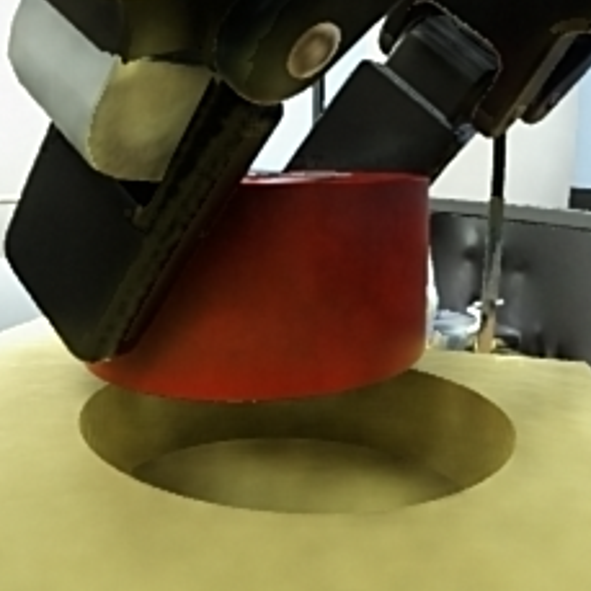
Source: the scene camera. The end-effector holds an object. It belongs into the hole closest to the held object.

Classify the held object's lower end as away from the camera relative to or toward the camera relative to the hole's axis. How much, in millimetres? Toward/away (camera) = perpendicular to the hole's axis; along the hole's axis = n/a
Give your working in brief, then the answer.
Bottom at (253, 340), hole at (298, 408)
Gap along the axis ≈ 3.4 mm
Pushed straight in, it lands at (252, 362)
Its miss has a component of 44.6 px away from the camera
Scale that way ≈ 2.2 px/mm
Offset = 44.6 / 2.2 = 20.3 mm
Answer: 20.3 mm away
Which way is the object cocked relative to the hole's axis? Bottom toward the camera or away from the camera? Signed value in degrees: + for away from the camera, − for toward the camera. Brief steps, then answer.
If it were straight, the object would be seen about 76° from end-on
It's seen about 74° from end-on
Its top leans 76 - 74 = 2° toward the camera, so its bottom points away from the camera
Answer: 2
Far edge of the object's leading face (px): (258, 303)
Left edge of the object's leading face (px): (88, 343)
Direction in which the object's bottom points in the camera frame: [0.03, 0.96, 0.27]
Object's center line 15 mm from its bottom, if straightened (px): (255, 240)
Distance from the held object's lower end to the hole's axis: 21.3 mm
